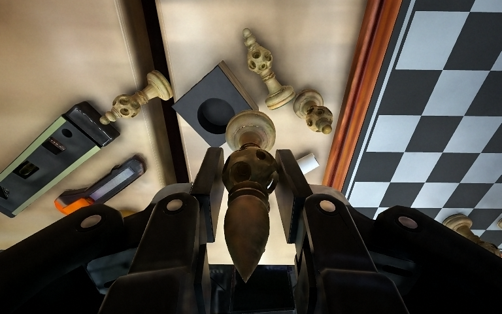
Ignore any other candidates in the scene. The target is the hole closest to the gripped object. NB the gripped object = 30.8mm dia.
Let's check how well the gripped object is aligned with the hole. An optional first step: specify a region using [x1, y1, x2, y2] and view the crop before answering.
[120, 20, 410, 310]
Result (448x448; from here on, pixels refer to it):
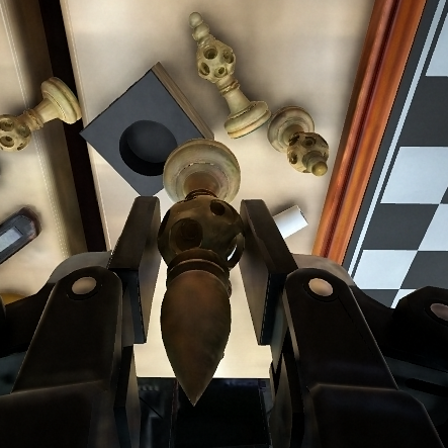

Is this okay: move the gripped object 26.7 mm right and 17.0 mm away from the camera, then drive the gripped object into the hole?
Not yet. That move goes the wrong way. Move the gripped object 26.7 mm left and 17.0 mm away from the camera. Then push it straight in.

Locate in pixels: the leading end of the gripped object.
(201, 173)

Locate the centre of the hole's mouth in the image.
(148, 149)

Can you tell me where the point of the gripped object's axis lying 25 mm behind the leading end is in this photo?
(201, 204)

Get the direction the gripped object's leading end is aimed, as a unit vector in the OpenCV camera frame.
[0.00, -0.53, 0.85]

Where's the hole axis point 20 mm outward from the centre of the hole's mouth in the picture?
(142, 163)

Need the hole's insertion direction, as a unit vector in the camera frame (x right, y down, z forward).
[0.00, -0.53, 0.85]

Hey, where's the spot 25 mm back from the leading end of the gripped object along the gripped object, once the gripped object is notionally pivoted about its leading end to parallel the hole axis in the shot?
(201, 204)

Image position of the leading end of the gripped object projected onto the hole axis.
(130, 194)

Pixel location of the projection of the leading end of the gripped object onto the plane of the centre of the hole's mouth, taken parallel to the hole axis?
(202, 132)
